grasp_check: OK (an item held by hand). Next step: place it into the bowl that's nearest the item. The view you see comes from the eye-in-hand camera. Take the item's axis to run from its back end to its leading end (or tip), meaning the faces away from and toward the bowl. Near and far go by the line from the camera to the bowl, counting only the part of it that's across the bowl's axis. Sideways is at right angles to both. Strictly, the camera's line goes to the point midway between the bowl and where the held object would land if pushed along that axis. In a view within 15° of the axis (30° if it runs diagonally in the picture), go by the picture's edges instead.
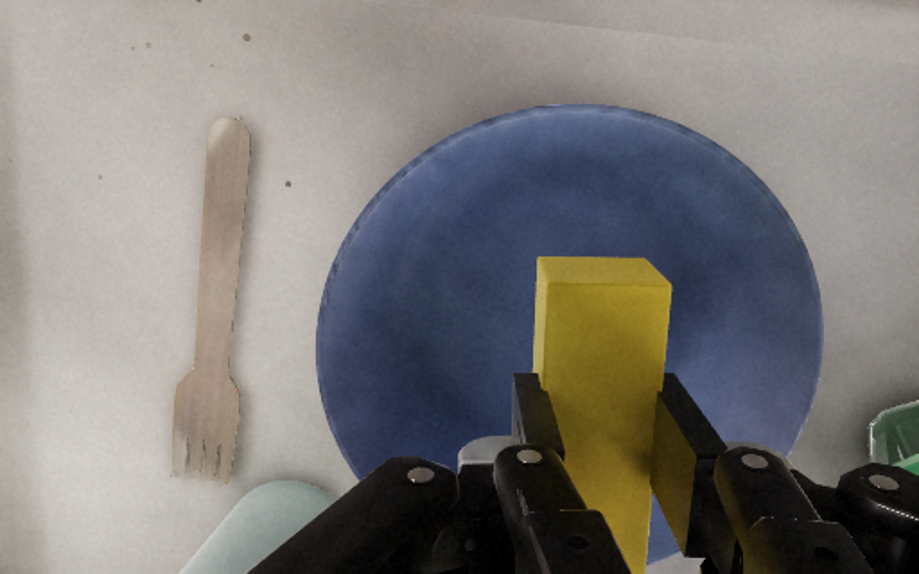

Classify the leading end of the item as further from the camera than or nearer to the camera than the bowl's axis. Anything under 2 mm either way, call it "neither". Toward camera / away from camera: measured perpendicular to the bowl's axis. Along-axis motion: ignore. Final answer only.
Nearer
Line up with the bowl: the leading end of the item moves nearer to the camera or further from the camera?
Further
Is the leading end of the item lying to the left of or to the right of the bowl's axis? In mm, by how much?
Left, 0.7 mm
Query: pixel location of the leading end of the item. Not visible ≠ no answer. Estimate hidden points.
(582, 411)
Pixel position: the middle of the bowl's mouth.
(566, 363)
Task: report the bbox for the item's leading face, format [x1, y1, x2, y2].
[524, 255, 646, 550]
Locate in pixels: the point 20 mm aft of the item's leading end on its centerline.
(594, 449)
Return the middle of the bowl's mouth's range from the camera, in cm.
24.8 cm
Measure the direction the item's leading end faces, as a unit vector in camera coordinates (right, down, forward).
[0.02, -0.27, 0.96]
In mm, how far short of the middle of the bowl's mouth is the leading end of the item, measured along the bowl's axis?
60.5 mm
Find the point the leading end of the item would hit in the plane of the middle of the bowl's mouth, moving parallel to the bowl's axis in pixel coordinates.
(553, 333)
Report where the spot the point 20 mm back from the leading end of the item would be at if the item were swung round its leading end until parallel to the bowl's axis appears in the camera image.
(596, 449)
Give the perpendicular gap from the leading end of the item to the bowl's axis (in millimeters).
11.7 mm
